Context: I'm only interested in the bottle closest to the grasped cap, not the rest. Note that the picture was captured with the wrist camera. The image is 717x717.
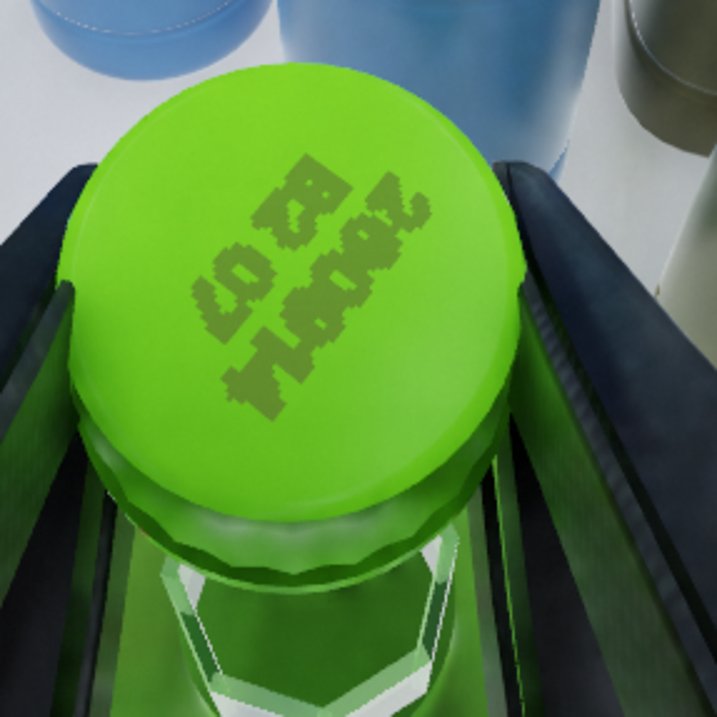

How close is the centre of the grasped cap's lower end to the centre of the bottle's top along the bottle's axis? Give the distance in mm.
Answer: Hard to tell from nearly end-on: roughly 20 to 34 mm. A side view would help.

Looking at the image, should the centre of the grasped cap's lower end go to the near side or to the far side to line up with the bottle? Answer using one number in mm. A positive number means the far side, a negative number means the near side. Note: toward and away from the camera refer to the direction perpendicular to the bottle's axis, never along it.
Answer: -7.5

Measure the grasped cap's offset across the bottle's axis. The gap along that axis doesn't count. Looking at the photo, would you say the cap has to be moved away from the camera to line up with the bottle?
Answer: No
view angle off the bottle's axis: 14°
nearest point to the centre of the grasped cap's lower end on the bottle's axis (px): (296, 454)

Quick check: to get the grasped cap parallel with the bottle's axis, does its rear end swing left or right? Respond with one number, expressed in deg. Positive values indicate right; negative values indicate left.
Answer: -1

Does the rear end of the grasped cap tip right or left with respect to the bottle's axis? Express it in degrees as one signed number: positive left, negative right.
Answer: -1
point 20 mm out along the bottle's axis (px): (300, 483)
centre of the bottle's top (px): (310, 555)
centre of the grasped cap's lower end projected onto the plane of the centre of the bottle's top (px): (309, 464)

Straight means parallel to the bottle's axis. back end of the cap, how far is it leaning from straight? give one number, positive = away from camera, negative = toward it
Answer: -5°

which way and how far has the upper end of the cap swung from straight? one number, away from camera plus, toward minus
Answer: -5°
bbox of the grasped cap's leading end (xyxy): [76, 151, 512, 592]
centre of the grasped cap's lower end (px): (295, 350)
